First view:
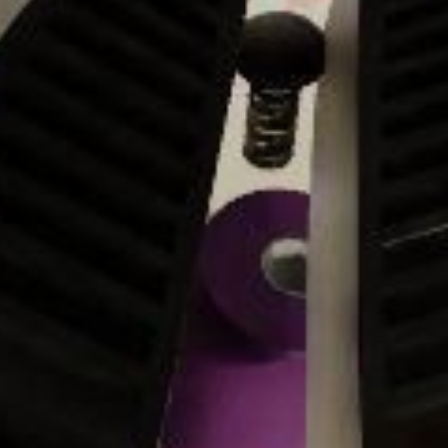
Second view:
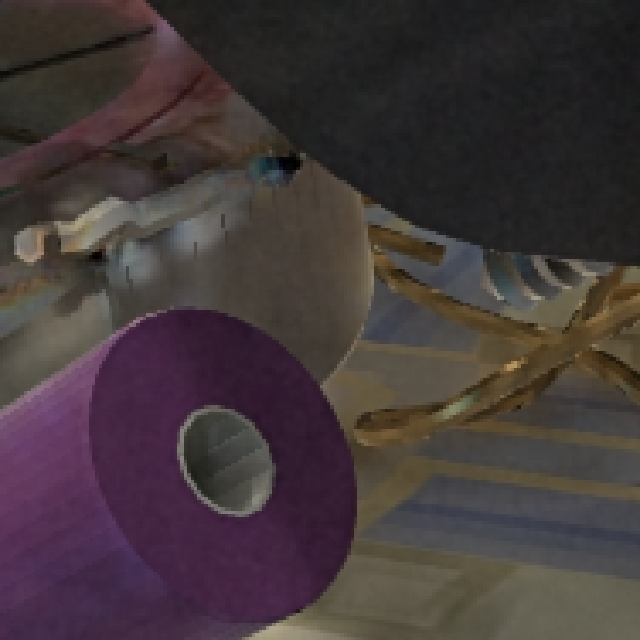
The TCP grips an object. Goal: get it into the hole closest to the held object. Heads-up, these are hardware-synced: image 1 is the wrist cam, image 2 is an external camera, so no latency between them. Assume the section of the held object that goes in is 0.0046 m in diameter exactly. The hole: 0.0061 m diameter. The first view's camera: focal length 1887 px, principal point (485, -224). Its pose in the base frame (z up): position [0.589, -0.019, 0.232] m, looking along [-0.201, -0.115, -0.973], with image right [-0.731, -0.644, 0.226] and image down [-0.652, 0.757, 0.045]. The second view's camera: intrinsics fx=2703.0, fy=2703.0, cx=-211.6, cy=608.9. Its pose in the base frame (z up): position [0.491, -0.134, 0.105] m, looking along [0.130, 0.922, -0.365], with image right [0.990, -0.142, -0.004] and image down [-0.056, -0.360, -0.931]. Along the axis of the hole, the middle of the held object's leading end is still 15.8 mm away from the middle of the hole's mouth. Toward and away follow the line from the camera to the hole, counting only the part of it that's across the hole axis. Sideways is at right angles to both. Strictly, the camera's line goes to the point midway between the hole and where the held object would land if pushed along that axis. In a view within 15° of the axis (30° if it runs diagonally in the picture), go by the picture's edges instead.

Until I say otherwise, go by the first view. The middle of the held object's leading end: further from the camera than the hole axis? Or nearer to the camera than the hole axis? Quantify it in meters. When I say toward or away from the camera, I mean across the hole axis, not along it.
nearer, 0.005 m

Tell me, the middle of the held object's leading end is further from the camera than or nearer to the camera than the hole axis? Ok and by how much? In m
nearer, 0.005 m

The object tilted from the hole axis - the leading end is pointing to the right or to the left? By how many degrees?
right, 11.1°

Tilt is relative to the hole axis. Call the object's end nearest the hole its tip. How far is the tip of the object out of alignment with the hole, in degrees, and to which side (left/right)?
11.1 degrees, right

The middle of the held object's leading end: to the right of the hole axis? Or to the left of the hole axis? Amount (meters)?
left, 0.006 m

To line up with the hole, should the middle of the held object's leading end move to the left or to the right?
right
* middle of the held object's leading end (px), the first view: (266, 166)
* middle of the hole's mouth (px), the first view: (295, 267)
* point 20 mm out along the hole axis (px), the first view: (358, 127)
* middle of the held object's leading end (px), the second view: (481, 287)
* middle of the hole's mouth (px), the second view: (226, 460)
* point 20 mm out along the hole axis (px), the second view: (461, 327)
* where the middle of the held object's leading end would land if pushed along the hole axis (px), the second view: (298, 393)
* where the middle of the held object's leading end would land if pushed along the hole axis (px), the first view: (220, 277)
